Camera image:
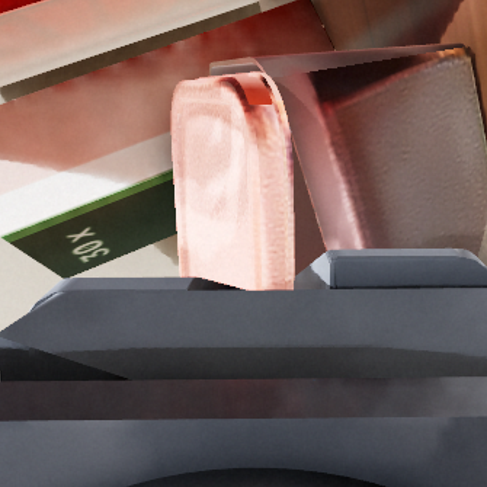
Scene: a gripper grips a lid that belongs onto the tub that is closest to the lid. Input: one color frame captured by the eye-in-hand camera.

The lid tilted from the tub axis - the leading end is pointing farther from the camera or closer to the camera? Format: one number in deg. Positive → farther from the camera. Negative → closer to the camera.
+9.7
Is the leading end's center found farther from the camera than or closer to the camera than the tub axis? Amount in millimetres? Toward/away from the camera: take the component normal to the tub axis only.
Can't tell exactly from this view: probably between 15.0 mm closer and 3.0 mm closer. A closer look or another angle would help.
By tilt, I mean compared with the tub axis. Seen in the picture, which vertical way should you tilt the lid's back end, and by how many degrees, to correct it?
Down, 15.6°
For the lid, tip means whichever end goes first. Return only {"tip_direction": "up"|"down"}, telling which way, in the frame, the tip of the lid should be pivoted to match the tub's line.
{"tip_direction": "up"}
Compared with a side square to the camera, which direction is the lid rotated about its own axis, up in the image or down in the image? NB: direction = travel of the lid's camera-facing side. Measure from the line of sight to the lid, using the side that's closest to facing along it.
down
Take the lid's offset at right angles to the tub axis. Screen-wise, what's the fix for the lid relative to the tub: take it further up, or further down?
Take it further up on the screen.
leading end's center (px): (233, 246)
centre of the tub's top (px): (275, 205)
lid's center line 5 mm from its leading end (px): (218, 248)
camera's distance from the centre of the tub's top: 20.4 cm
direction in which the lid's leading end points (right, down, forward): [0.94, -0.10, 0.32]
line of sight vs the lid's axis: 75.5°
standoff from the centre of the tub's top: 18.7 mm
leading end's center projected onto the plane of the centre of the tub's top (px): (287, 225)
